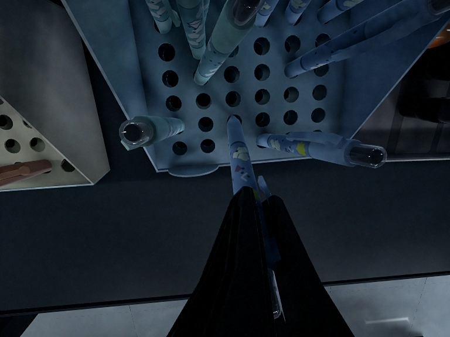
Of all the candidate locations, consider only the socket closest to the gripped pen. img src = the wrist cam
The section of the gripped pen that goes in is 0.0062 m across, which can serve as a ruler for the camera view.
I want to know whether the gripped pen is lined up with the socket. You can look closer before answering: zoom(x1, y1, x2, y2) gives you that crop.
zoom(180, 70, 280, 170)
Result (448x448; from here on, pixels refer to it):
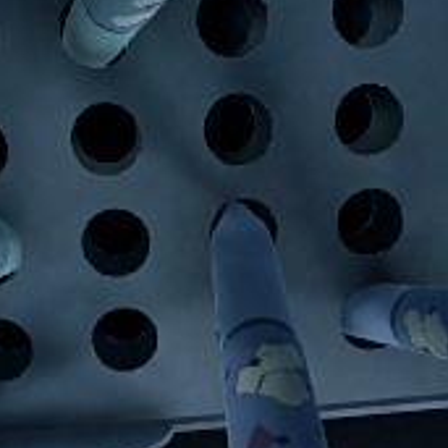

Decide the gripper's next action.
Swing the gripped pen's rear end 15° up in the image, pivoting on its leading end. Shift the gripped pen 4.5 mm down in the image. Then slide it straight in.
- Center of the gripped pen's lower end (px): (234, 207)
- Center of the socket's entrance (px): (244, 232)
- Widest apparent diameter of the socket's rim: 69 px
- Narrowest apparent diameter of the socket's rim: 66 px
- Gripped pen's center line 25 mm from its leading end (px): (246, 270)
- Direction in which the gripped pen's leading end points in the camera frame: [-0.04, -0.56, 0.83]

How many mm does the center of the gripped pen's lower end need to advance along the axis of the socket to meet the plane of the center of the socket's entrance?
Can't tell exactly from nearly end-on: about 0 to 16 mm. A side view would help.
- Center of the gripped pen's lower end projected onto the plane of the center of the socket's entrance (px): (234, 206)
